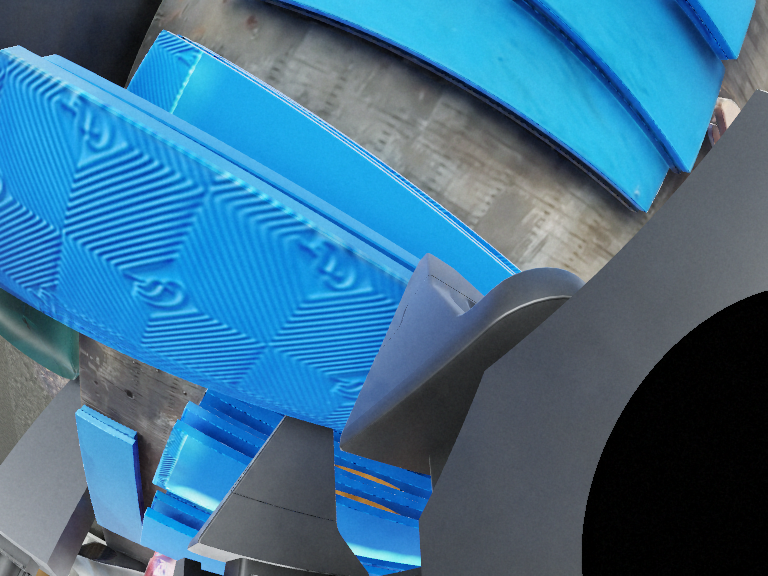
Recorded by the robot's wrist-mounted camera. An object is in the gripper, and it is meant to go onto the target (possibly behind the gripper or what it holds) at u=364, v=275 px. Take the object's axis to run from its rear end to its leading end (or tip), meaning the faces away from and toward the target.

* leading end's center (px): (378, 339)
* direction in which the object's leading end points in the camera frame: [-0.08, -0.61, 0.79]
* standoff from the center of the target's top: 32.5 mm
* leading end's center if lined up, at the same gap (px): (362, 311)
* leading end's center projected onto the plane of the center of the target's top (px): (377, 300)
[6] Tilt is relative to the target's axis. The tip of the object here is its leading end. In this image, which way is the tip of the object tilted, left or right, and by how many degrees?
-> Left, 3 degrees
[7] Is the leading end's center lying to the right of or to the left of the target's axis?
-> right
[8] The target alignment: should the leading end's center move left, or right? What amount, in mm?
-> left, 5.9 mm
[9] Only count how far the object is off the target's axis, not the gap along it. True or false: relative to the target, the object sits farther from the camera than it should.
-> True
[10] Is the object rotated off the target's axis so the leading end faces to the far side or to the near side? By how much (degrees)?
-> near side, 13°
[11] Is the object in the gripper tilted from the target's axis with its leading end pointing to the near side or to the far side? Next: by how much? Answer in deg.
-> near side, 13°
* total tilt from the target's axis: 13°
